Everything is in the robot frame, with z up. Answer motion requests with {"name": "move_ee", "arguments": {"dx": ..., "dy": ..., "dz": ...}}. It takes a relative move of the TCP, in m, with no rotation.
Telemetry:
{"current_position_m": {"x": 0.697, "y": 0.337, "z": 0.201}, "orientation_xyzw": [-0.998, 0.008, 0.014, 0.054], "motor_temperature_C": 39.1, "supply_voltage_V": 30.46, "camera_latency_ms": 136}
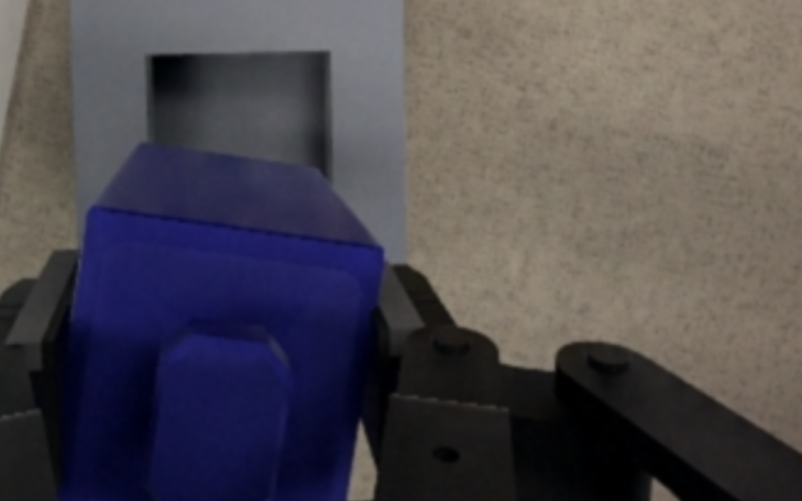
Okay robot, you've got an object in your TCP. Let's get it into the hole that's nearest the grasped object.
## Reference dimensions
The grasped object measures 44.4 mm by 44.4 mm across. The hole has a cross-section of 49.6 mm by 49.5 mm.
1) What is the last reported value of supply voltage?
30.46 V
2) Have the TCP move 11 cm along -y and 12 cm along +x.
{"name": "move_ee", "arguments": {"dx": 0.120, "dy": -0.110, "dz": 0.000}}
